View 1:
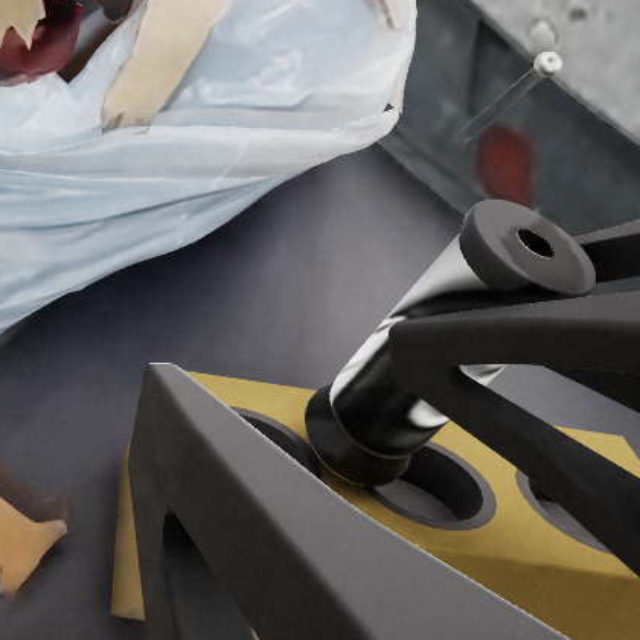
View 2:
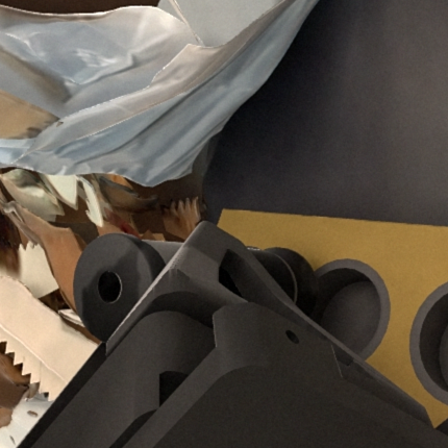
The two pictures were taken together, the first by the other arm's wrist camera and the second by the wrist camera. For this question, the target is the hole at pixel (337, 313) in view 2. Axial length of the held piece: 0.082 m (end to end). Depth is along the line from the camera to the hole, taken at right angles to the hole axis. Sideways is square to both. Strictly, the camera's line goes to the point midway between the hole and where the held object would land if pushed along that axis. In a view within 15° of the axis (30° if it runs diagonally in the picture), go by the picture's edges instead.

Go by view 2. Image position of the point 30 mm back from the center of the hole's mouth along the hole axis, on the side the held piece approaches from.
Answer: x=285, y=283
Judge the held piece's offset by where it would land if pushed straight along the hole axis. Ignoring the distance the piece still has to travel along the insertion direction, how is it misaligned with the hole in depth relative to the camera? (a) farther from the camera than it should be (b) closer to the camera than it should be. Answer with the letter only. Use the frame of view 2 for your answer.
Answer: a
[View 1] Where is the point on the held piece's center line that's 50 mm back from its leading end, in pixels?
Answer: x=456, y=330
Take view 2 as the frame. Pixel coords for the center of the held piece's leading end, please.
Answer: x=283, y=290
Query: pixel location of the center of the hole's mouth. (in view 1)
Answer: x=419, y=477
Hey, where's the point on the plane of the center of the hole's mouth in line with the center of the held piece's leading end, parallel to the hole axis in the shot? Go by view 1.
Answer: x=344, y=459
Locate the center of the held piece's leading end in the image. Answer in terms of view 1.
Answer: x=351, y=440
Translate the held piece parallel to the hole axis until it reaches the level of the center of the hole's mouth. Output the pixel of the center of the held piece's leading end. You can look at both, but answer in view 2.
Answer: x=294, y=296
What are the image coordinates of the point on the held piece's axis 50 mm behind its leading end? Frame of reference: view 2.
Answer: x=191, y=289
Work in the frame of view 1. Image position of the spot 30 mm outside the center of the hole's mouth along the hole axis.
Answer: x=458, y=388
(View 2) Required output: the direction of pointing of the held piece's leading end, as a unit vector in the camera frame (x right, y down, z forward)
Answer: [0.58, 0.14, 0.80]
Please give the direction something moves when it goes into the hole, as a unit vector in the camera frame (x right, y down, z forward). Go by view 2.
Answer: [0.62, 0.43, 0.66]
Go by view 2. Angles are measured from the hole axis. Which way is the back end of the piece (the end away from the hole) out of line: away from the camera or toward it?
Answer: Toward it
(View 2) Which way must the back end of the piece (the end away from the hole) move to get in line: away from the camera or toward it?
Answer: Away from the camera
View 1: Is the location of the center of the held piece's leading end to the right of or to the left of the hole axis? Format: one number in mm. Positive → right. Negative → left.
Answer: -18.5
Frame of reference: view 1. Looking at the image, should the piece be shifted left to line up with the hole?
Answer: No
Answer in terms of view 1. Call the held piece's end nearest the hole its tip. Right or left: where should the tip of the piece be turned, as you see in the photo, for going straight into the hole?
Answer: right
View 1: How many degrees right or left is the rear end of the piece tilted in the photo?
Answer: 15° right.
